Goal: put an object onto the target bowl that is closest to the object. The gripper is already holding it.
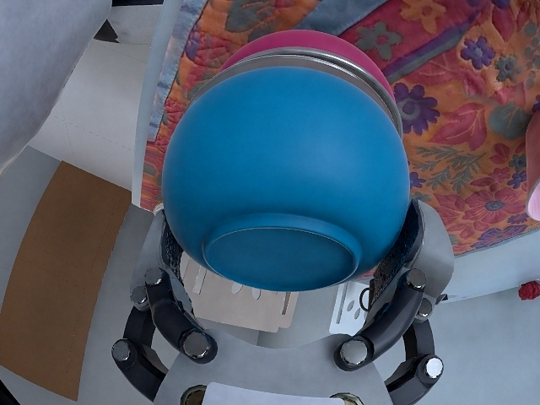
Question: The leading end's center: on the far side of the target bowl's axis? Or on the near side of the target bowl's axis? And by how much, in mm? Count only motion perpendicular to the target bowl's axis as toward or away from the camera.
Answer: near side, 0.6 mm
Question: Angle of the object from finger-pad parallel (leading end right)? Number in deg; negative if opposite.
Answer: +2
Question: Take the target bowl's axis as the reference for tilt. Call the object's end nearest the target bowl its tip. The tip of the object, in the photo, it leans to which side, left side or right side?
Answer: left
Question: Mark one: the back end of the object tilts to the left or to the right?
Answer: right
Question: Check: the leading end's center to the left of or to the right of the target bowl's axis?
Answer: left
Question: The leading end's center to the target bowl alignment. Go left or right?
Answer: right
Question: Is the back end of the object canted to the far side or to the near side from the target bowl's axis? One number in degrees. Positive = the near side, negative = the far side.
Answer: +9
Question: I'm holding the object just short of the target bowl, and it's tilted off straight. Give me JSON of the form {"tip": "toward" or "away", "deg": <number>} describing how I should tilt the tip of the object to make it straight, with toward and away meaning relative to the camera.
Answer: {"tip": "toward", "deg": 9}
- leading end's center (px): (287, 162)
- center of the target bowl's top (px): (298, 146)
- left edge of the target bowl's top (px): (199, 134)
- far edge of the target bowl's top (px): (289, 199)
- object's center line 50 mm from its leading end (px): (281, 242)
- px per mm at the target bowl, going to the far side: 1.1
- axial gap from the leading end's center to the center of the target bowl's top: 13.8 mm
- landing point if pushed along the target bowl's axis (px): (289, 144)
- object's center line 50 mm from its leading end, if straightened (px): (273, 248)
